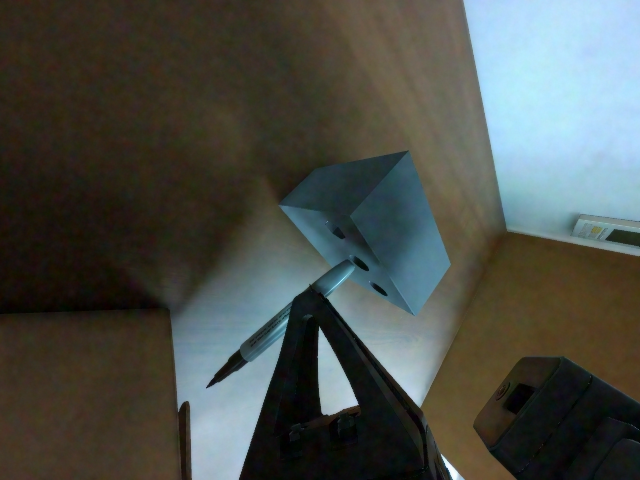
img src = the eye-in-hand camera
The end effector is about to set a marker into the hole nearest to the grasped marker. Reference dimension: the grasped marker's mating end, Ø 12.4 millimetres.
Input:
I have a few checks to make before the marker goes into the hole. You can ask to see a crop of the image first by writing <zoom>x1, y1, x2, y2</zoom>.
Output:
<zoom>280, 220, 380, 320</zoom>
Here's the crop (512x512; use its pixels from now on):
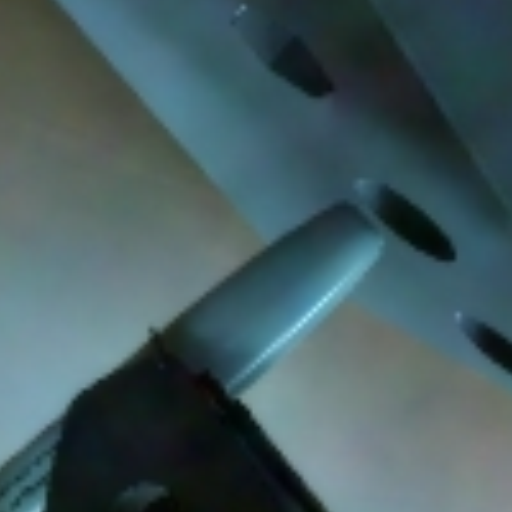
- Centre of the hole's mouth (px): (405,220)
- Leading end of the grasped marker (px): (367,219)
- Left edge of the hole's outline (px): (356,181)
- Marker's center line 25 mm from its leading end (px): (211,353)
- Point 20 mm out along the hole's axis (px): (299,348)
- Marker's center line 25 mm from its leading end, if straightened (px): (233,380)
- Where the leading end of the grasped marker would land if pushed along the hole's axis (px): (381,202)
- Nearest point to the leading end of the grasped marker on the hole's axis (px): (390,237)

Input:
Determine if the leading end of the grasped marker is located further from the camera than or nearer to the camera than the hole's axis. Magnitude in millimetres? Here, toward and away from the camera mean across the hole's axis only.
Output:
Unclear from this view: somewhere between 5 mm nearer and 5 mm further. I'd look again from closer, or from another side.

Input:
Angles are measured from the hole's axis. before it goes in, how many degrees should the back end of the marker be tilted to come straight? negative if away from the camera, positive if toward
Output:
+14°

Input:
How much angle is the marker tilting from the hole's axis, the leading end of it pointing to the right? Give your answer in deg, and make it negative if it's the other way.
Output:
9

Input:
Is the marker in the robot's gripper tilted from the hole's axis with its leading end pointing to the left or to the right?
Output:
Right
